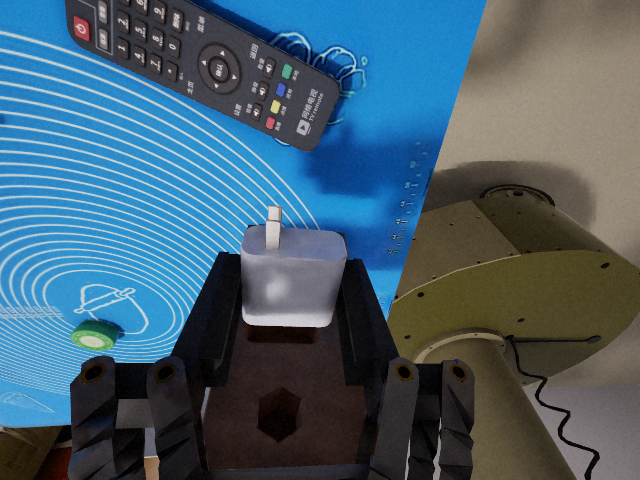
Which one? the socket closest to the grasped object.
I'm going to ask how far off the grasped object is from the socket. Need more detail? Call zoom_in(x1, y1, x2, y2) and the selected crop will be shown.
zoom_in(160, 190, 380, 410)
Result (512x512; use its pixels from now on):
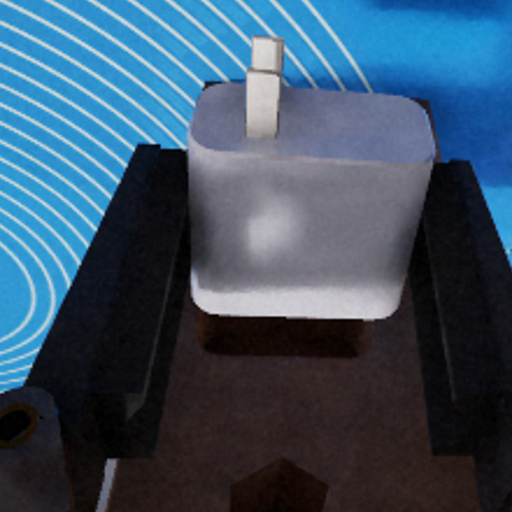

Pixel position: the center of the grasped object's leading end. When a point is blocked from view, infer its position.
(298, 274)

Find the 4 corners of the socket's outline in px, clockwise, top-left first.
(205, 273), (370, 280), (376, 358), (191, 354)

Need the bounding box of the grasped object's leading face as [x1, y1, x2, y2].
[192, 233, 399, 319]

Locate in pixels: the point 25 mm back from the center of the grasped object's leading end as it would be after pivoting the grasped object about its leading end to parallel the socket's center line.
(308, 202)

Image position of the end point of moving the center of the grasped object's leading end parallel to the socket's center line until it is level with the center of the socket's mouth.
(289, 346)

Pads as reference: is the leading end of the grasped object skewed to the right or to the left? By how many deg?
1 degree left

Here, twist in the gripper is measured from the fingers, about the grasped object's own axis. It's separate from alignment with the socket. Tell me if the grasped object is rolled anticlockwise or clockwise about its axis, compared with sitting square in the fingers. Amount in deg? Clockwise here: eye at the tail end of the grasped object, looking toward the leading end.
0 degrees

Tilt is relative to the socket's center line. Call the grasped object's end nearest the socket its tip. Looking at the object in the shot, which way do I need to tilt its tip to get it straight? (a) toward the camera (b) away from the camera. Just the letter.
b

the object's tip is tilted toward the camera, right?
yes

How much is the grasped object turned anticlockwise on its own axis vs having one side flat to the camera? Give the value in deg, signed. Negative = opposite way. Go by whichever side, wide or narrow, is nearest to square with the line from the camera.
3

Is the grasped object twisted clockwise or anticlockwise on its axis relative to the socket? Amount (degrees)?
0 degrees

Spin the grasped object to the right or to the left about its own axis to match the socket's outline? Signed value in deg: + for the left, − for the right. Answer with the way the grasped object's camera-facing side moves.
0

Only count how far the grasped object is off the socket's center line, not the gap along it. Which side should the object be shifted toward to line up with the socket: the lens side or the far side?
the far side

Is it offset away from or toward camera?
Toward
